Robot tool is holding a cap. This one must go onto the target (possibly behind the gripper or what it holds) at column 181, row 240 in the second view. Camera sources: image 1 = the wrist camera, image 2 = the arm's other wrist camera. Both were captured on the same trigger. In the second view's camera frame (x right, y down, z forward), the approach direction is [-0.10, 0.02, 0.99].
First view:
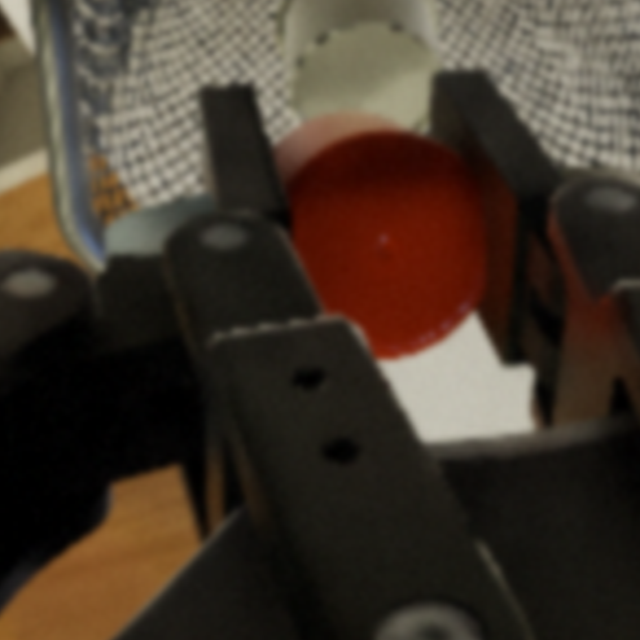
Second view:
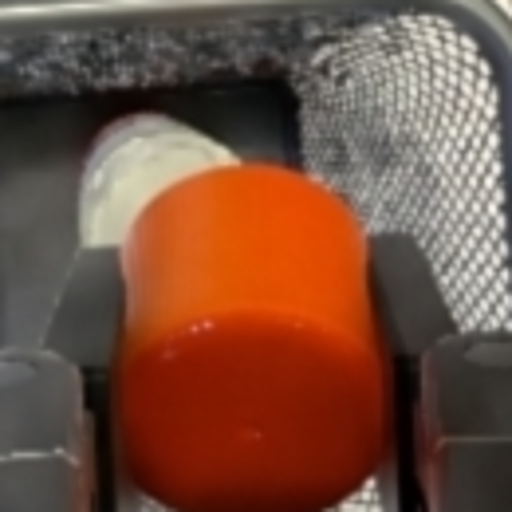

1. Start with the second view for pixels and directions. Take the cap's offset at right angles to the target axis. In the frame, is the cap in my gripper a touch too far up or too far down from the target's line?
up
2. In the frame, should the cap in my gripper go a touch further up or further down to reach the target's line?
down
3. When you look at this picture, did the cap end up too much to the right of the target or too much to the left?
right
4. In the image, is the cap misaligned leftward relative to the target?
No
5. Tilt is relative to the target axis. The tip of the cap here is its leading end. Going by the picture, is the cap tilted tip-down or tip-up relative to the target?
tip-up
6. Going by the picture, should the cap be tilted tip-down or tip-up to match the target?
tip-down
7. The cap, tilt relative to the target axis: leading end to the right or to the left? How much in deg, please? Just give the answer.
5 degrees right
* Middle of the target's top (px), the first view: (367, 91)
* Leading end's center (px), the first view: (347, 214)
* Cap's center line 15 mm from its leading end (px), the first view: (370, 234)
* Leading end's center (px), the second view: (244, 269)
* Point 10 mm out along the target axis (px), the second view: (187, 251)
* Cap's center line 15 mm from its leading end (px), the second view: (248, 362)
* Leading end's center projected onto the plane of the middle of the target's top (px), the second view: (215, 233)
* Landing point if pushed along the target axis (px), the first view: (336, 94)
